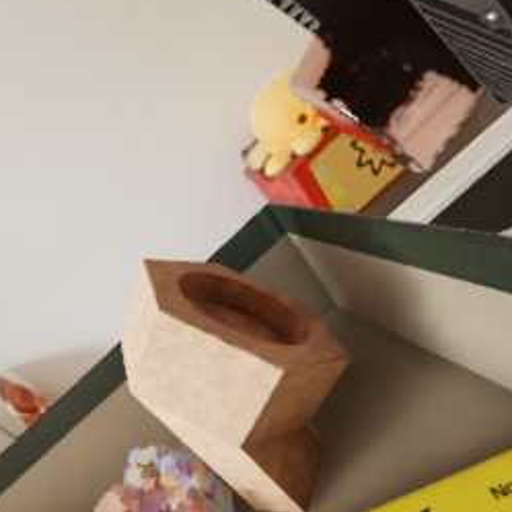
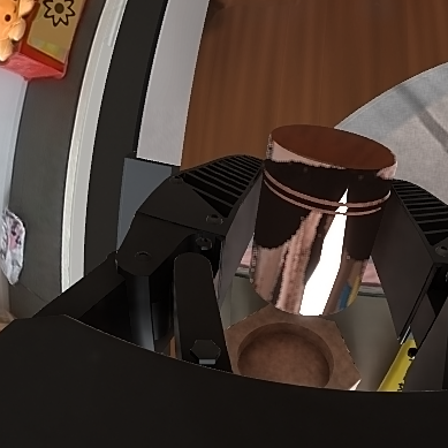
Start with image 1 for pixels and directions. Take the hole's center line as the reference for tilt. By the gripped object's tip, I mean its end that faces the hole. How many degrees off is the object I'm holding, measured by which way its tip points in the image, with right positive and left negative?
-8°
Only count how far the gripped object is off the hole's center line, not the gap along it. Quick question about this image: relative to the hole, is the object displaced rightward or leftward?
It's displaced rightward.
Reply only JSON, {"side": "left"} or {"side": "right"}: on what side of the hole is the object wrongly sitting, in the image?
{"side": "right"}
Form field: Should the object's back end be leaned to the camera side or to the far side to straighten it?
The back end should be leaned 3° to the camera side.
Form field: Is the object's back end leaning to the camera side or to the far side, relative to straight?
The back end leans 3° to the far side.
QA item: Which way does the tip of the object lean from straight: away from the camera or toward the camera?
The tip leans 3° toward the camera.
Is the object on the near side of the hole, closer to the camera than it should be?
No
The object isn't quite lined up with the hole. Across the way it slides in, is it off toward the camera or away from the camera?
away
